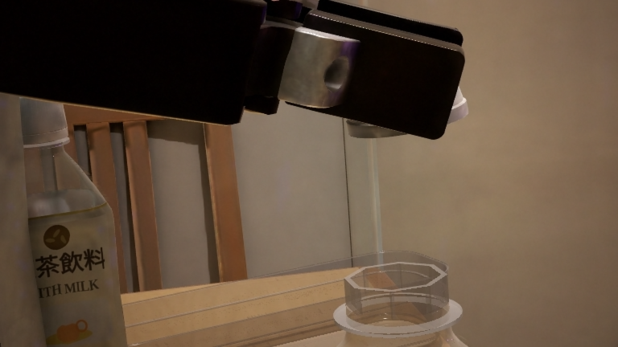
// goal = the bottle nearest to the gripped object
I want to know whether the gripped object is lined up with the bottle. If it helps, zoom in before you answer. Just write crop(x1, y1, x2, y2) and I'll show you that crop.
crop(290, 50, 580, 340)
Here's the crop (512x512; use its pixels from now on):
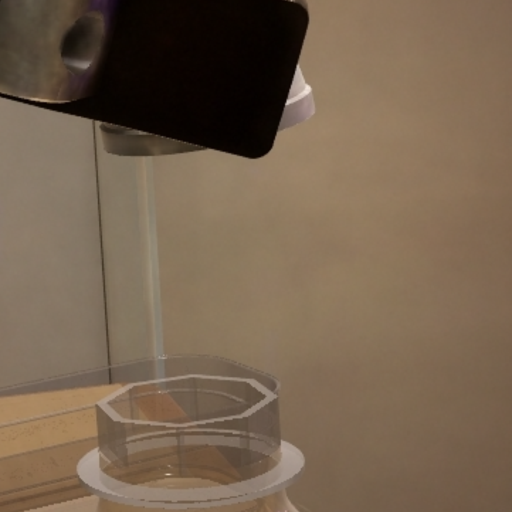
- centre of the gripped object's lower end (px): (209, 130)
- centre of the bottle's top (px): (186, 398)
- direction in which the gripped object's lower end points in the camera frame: [0.22, 0.95, 0.21]
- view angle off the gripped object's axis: 79.5°
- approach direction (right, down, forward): [0.07, 0.98, 0.20]
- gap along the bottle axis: 35.5 mm
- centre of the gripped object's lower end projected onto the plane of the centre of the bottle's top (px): (222, 377)
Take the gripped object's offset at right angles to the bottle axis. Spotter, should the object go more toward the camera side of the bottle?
Yes
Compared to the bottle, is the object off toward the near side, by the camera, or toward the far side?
Toward the far side, 10.1 mm.
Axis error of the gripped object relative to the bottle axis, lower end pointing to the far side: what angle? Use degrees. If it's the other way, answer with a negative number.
1.3
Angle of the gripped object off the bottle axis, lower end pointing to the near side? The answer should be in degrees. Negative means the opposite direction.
-1.3
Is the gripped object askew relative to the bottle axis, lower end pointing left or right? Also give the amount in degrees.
8.4° right
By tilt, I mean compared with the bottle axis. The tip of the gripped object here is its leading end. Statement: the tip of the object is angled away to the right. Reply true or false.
true
